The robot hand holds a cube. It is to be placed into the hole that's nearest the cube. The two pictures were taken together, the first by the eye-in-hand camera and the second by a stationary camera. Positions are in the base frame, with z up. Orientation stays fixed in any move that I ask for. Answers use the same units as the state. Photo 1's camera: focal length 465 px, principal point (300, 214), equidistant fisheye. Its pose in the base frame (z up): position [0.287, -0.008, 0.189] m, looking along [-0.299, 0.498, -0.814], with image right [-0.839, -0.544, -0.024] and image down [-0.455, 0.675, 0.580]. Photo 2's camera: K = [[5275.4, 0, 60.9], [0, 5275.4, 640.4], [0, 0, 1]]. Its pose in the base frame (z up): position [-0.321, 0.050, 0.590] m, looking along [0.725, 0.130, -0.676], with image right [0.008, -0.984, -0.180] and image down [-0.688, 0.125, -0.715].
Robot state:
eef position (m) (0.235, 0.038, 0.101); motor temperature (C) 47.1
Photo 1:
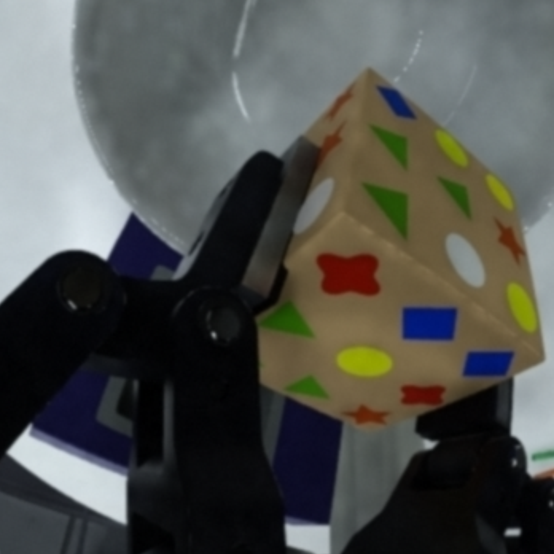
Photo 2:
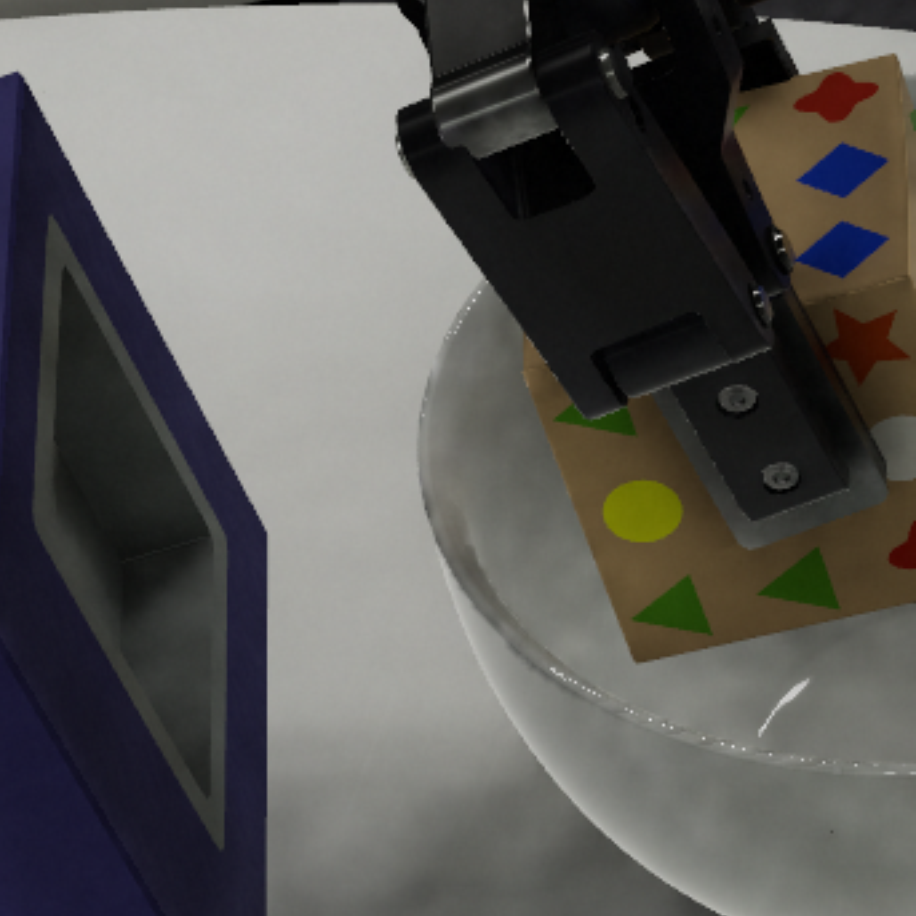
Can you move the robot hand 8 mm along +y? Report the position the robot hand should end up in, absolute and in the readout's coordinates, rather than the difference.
(0.235, 0.046, 0.101)
